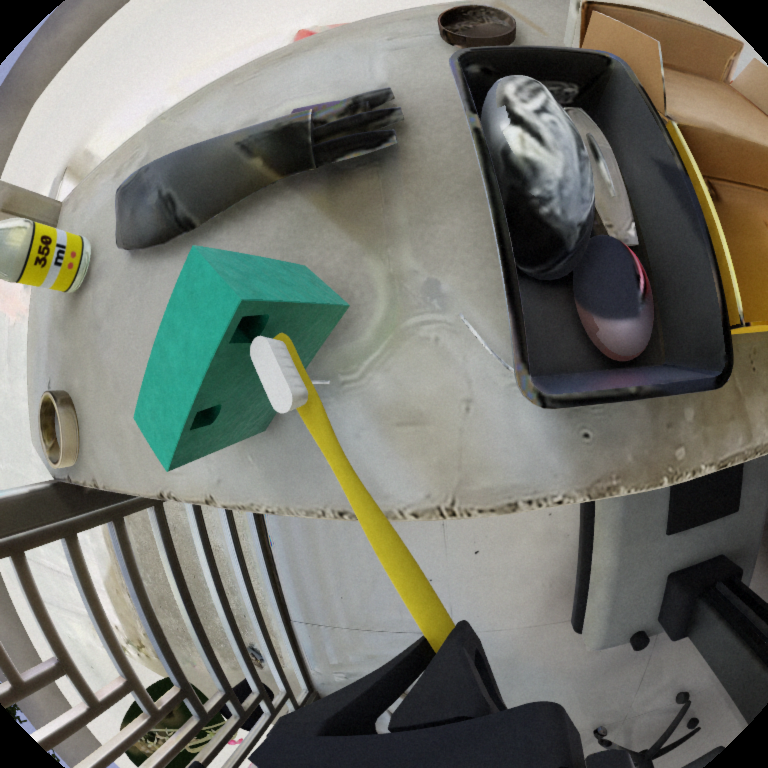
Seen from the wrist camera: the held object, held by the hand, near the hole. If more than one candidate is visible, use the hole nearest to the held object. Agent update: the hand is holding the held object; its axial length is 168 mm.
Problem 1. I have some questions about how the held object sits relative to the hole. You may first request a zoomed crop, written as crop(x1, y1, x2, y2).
crop(180, 270, 400, 490)
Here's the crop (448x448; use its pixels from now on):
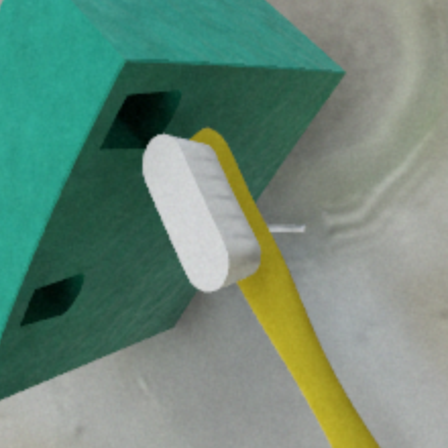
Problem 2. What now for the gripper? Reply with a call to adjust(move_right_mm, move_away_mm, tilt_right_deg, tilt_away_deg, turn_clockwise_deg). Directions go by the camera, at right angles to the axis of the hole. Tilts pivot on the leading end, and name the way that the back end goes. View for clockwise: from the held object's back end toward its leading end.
adjust(-2.6, -0.2, 16, -2, 0)
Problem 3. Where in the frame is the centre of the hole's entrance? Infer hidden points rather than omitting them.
(143, 120)
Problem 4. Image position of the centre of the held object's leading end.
(177, 137)
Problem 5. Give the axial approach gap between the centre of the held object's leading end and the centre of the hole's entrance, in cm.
0.76
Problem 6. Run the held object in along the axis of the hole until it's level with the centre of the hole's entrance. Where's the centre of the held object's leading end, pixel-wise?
(154, 111)
